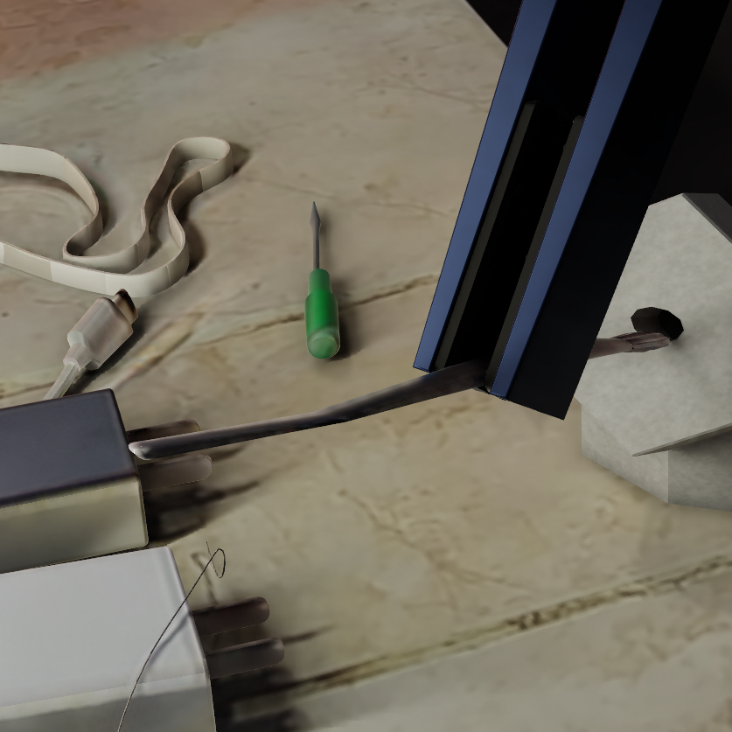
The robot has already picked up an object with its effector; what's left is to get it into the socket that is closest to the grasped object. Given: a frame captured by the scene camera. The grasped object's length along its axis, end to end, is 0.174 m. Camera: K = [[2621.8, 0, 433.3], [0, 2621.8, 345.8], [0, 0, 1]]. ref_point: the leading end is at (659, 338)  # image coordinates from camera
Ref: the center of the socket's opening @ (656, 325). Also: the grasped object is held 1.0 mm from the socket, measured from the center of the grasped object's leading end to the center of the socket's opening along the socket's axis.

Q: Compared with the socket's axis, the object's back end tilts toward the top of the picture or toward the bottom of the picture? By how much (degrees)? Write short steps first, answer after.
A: Leading end at (659, 338)
50 mm back along its center line: (542, 363)
If it were straight, that would be at (546, 348)
The difference has a component of 15.1 px toward the bottom of the picture
At about 5.4 px/mm, that's 15.1 / 5.4 = 2.8 mm
Its back end leans asin(2.8 / 50) = 3° that way, so its leading end points toward the top of the picture
So: 3° down
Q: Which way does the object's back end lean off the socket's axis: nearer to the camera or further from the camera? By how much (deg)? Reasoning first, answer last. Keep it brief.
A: Leading end at (659, 338)
50 mm back along its center line: (542, 363)
If it were straight, that would be at (546, 348)
The difference has a component of 5.6 px further from the camera
At about 4.81 px/mm, that's 5.6 / 4.81 = 1.2 mm
Its back end leans asin(1.2 / 50) = 1° that way, so its leading end points nearer to the camera
So: 1° further
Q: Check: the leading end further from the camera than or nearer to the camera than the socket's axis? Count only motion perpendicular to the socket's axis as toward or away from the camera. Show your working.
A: Leading end at (659, 338), socket at (656, 325)
Gap along the axis ≈ 1.0 mm
Pushed straight in, it lands at (661, 337)
Its miss has a component of 3.5 px nearer to the camera
Scale that way ≈ 4.52 px/mm
Offset = 3.5 / 4.52 = 0.8 mm
So: Nearer
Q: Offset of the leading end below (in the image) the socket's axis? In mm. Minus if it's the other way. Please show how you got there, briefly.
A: Leading end at (659, 338), socket at (656, 325)
Gap along the axis ≈ 1.0 mm
Pushed straight in, it lands at (661, 337)
Its miss has a component of 12.3 px toward the bottom of the picture
Scale that way ≈ 4.95 px/mm
Offset = 12.3 / 4.95 = 2.5 mm
So: 2.5
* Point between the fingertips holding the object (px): (491, 389)
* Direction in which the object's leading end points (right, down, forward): [0.51, -0.10, 0.86]
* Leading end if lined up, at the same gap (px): (654, 326)
